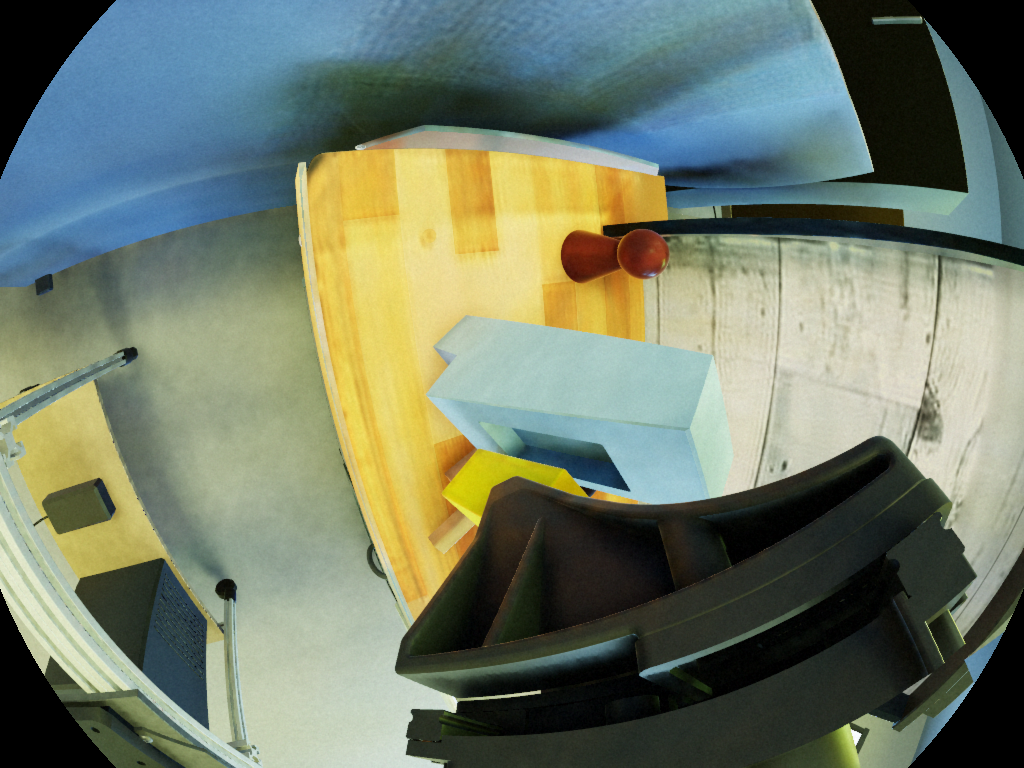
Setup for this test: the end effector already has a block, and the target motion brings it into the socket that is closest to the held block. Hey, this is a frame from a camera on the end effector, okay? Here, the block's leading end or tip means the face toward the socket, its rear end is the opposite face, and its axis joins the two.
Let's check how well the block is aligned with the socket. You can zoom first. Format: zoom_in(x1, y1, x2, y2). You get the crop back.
zoom_in(380, 310, 700, 630)
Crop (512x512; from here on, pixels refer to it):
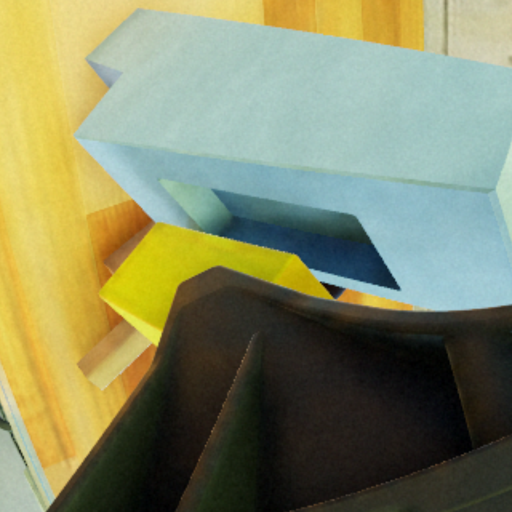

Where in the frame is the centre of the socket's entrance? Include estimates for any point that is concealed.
(271, 232)

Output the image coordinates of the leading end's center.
(248, 268)

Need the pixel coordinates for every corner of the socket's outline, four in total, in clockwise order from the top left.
(155, 177), (355, 214), (402, 291), (215, 243)

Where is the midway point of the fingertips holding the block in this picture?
(238, 312)

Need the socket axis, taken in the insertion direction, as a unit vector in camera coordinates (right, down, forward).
[0.52, -0.74, 0.44]

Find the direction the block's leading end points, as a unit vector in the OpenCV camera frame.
[0.59, -0.69, 0.41]

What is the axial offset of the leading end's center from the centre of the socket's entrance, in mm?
7.4

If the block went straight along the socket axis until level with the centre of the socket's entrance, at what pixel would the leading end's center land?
(262, 245)

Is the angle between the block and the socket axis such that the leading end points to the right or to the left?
right

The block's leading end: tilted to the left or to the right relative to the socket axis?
right

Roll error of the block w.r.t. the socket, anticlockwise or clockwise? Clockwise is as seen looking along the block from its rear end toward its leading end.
anticlockwise

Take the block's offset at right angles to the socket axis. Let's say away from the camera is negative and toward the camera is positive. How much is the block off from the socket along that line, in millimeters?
-12.0 mm
